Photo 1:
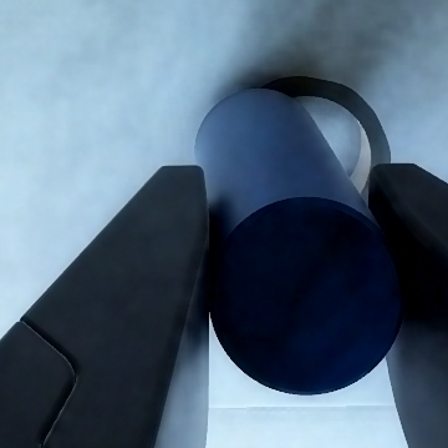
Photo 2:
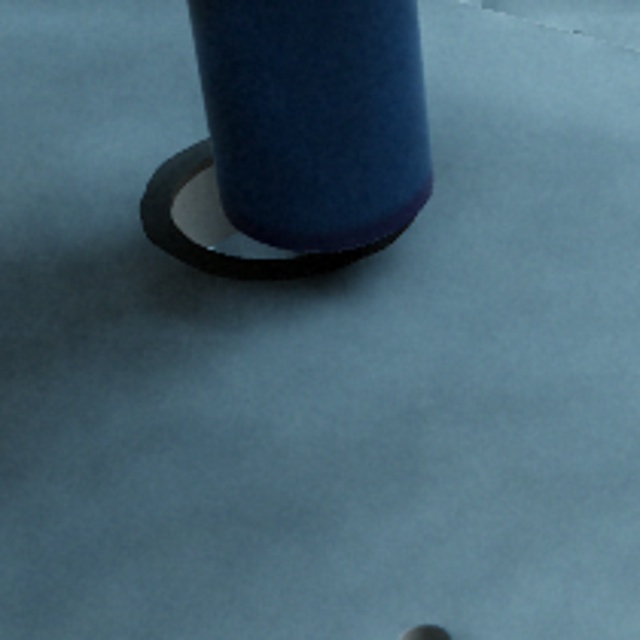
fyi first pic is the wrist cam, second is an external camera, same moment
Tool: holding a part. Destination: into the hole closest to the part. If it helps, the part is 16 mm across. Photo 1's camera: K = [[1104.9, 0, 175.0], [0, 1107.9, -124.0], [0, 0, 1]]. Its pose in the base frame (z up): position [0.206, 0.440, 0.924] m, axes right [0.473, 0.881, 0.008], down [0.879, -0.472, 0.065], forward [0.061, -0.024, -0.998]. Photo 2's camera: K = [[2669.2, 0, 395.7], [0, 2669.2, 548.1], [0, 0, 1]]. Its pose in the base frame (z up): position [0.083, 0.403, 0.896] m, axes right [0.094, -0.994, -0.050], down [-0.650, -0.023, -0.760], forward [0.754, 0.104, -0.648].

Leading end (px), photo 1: [258, 151]
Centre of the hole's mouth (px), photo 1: [305, 161]
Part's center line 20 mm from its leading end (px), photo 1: [273, 197]
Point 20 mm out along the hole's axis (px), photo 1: [328, 219]
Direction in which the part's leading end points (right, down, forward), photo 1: [-0.01, 0.01, 1.00]
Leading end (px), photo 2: [327, 190]
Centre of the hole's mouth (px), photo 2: [280, 196]
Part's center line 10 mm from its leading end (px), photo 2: [312, 77]
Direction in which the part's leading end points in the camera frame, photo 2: [0.09, 0.72, 0.69]
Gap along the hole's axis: 4.0 mm
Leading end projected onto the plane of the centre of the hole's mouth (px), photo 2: [331, 235]
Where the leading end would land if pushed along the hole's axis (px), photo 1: [255, 142]

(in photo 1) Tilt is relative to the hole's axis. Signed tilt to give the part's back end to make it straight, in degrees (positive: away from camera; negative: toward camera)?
+4°

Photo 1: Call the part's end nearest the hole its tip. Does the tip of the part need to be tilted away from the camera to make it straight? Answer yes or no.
no

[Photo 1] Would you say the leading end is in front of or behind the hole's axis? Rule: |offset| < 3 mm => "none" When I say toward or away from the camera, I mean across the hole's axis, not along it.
In front

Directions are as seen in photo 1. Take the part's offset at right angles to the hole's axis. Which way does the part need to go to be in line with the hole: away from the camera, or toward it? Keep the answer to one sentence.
It needs to go away from the camera.

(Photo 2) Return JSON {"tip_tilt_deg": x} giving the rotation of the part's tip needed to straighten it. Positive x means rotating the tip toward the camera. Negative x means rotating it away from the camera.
{"tip_tilt_deg": 3}

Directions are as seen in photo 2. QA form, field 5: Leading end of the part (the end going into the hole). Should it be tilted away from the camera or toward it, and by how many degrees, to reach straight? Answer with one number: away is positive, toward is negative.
-3°
